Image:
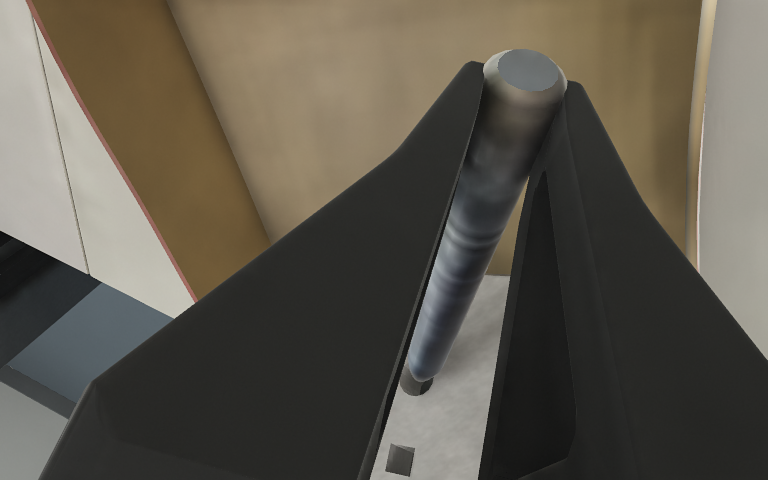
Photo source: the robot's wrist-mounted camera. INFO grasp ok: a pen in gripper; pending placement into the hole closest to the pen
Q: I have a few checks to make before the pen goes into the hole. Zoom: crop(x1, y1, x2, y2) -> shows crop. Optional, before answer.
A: crop(290, 280, 480, 470)
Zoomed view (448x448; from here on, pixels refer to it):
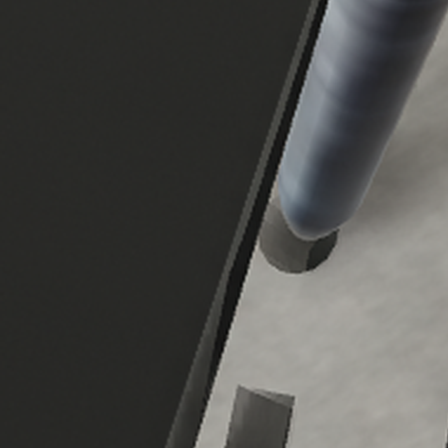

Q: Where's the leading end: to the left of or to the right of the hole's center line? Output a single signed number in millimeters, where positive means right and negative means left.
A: 2.5

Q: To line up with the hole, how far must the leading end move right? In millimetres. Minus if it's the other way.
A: -2.5

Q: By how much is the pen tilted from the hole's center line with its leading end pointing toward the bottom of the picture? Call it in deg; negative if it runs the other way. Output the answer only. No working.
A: 1

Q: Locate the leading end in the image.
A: [308, 220]

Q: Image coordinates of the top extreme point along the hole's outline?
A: [296, 187]

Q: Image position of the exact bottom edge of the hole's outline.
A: [299, 274]

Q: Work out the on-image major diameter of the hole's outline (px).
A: 89

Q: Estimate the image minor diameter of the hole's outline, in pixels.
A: 79

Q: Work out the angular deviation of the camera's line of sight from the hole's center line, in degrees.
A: 25

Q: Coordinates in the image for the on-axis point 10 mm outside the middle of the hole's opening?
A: [275, 213]

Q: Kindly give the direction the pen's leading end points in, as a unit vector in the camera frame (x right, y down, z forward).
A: [-0.05, 0.52, 0.86]

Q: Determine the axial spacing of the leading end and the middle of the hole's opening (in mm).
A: 1.8

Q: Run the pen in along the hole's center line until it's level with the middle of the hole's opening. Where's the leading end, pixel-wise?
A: [311, 223]

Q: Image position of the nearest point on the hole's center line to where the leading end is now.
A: [293, 227]

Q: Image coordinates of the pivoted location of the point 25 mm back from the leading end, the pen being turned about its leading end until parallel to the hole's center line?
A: [249, 174]
